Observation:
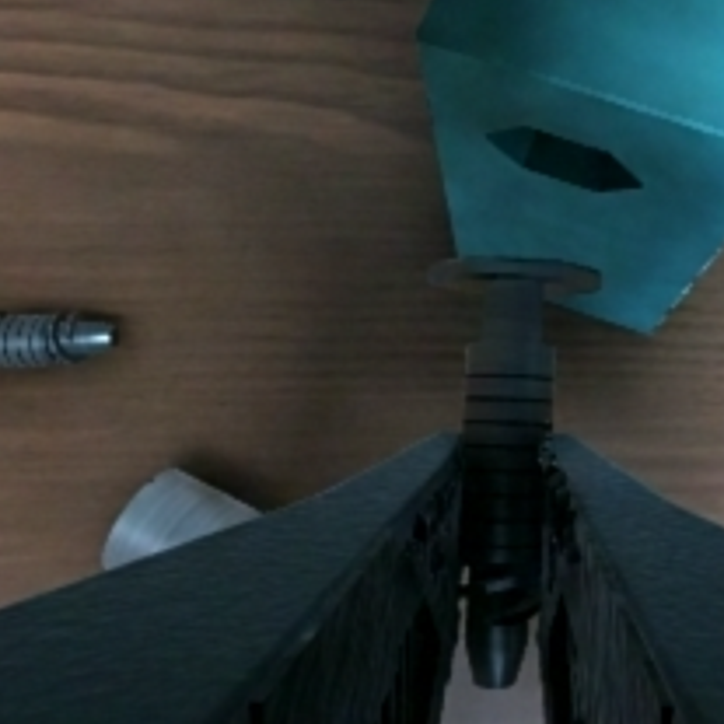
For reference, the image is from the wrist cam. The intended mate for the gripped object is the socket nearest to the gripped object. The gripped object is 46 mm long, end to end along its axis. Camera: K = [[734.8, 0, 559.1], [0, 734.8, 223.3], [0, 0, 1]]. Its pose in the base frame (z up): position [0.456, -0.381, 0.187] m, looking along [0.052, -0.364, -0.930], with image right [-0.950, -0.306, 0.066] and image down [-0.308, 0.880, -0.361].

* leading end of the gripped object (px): (515, 265)
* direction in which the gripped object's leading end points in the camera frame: [0.03, -0.96, 0.27]
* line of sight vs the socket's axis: 64 degrees
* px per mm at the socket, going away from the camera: 3.0
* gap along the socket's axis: 0.0198 m
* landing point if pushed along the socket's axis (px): (563, 133)
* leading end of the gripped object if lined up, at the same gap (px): (519, 285)
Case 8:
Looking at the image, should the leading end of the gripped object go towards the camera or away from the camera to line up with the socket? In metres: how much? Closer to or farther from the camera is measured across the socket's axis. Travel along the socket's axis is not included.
away, 0.0080 m
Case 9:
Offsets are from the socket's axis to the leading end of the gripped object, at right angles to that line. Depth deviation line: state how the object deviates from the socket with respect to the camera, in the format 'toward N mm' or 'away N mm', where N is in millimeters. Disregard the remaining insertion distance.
toward 8.0 mm
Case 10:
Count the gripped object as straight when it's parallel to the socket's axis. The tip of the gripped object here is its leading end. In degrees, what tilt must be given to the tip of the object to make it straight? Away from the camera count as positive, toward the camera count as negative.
+5°
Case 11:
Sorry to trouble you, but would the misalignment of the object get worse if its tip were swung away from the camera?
No
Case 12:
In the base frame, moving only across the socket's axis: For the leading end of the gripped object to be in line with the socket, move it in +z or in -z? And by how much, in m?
-z, 0.0081 m
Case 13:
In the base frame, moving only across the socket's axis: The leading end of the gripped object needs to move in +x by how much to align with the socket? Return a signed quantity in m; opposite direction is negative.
-0.0005
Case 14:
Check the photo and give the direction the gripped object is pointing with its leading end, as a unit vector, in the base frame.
[0.28, -0.96, 0.10]
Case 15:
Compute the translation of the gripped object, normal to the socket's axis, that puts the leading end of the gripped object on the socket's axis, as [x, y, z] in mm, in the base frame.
[-0.5, 0.0, -8.1]
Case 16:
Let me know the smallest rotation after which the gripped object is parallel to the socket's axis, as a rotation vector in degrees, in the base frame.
[6, 0, -16]
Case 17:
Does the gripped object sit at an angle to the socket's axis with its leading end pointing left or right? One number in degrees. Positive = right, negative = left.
-17
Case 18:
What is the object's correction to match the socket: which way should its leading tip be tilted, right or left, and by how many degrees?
Right, 17 degrees
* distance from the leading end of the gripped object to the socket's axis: 0.0081 m
